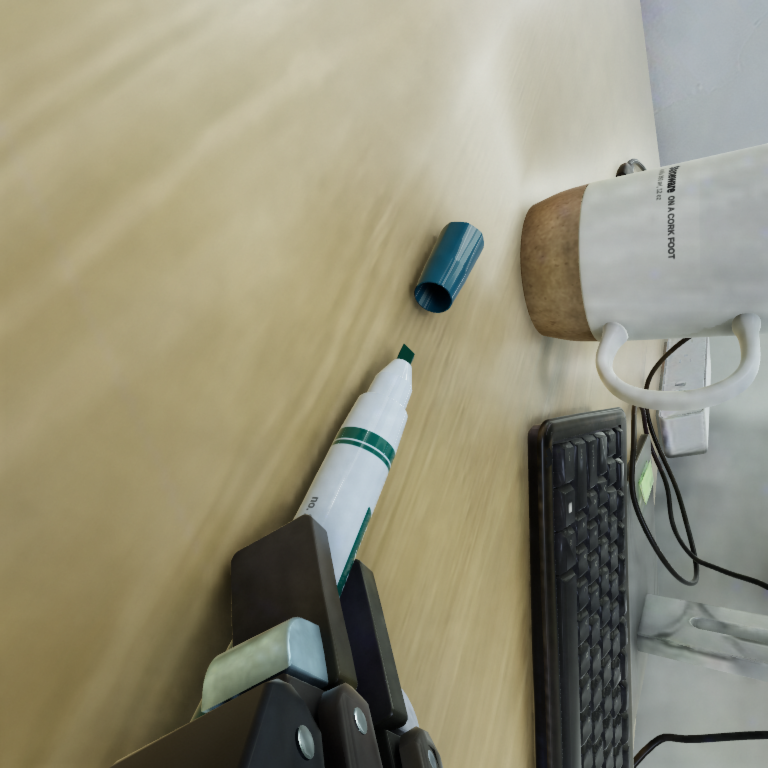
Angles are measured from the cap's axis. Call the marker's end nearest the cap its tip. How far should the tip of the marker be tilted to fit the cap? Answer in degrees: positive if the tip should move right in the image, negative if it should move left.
+2°
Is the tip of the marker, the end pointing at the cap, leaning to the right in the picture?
No
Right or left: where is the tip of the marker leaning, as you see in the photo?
left
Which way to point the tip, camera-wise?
Away from the camera.
